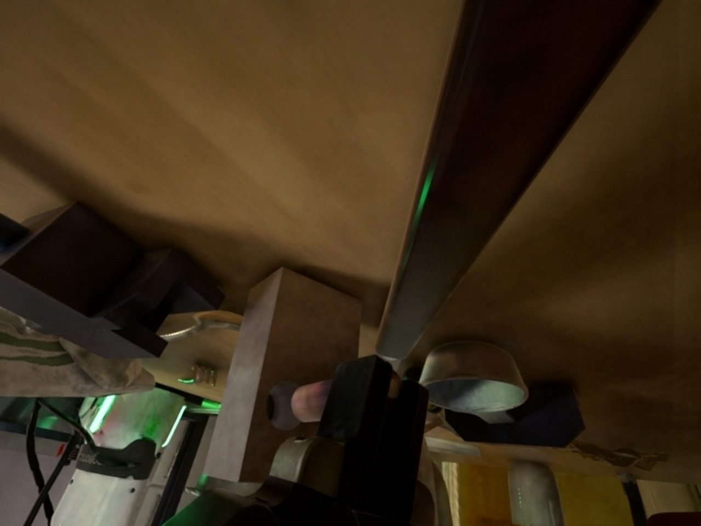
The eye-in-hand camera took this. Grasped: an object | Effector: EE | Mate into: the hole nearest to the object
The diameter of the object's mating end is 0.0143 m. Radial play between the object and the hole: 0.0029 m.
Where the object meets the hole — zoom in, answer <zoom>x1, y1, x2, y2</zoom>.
<zoom>240, 340, 340, 440</zoom>
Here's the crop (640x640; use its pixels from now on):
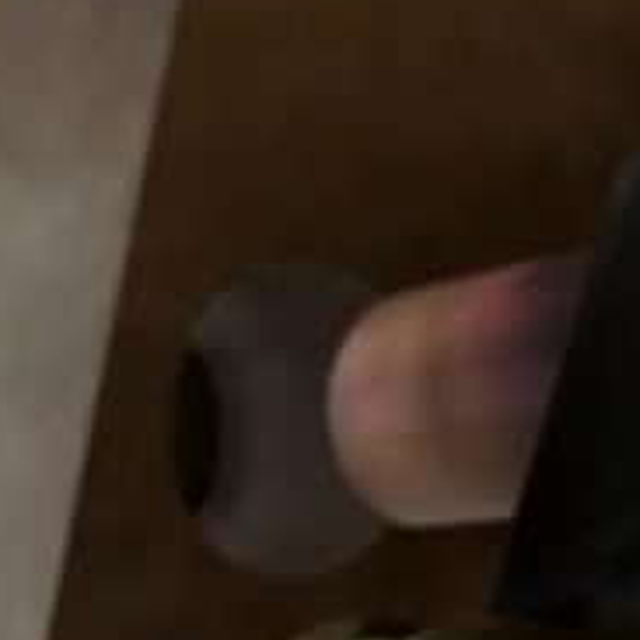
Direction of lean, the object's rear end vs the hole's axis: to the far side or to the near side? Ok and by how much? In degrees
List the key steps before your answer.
If it were straight, the object would be seen about 33° from end-on
It's seen about 33° from end-on
Its rear end leans 33 - 33 = 0°
Answer: 0°
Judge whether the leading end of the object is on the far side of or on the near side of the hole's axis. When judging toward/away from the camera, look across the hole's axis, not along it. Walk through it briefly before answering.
Leading end at [417, 405], hole at [301, 414]
Gap along the axis ≈ 11.1 mm
Pushed straight in, it lands at [330, 417]
Its miss has a component of 28.6 px to the far side
Scale that way ≈ 12.84 px/mm
Offset = 28.6 / 12.84 = 2.2 mm
Answer: Far side
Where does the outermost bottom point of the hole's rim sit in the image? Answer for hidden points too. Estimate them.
[309, 577]
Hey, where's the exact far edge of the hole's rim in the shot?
[425, 397]
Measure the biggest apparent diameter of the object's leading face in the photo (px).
235 px
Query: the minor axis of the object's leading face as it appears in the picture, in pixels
182 px
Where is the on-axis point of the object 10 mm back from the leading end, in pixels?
[504, 390]
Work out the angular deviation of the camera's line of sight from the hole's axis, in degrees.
30°
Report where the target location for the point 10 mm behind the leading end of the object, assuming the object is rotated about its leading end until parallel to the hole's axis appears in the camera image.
[505, 394]
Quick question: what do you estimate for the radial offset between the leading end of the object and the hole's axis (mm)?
2.3 mm
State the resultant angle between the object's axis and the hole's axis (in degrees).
1°
